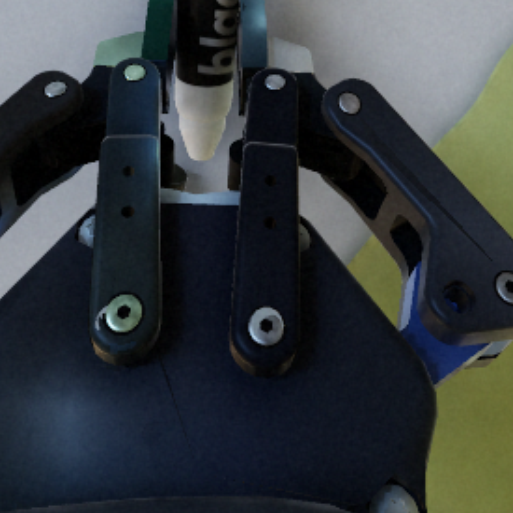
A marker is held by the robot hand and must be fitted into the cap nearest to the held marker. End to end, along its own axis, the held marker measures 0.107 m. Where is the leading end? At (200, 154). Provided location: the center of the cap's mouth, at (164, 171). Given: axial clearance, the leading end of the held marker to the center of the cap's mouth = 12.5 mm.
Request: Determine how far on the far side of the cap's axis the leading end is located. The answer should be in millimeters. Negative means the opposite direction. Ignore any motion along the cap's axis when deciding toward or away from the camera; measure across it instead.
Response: -6

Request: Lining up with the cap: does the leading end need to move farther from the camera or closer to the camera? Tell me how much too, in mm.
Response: 6 mm farther

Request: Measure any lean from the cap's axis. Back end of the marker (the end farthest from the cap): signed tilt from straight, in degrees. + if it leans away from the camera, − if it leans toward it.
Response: -8.0°

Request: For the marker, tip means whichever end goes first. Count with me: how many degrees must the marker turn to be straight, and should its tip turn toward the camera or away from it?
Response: 8.0 degrees, toward the camera.

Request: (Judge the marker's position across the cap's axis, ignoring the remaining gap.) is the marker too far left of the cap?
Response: no

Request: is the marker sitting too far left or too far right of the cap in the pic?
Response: too far right

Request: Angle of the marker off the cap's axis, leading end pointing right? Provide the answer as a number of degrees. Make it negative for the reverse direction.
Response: +13.5

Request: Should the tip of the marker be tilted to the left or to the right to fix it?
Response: The tip should be tilted to the left.

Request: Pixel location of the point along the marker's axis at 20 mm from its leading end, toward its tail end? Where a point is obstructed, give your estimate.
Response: (203, 98)

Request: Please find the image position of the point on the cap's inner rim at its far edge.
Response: (168, 161)

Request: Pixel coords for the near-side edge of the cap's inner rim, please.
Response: (161, 181)

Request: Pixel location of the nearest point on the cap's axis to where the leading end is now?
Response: (175, 137)

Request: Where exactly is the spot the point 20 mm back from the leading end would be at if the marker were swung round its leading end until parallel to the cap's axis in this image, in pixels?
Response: (218, 97)

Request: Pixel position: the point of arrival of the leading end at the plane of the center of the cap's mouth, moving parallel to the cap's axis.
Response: (189, 187)
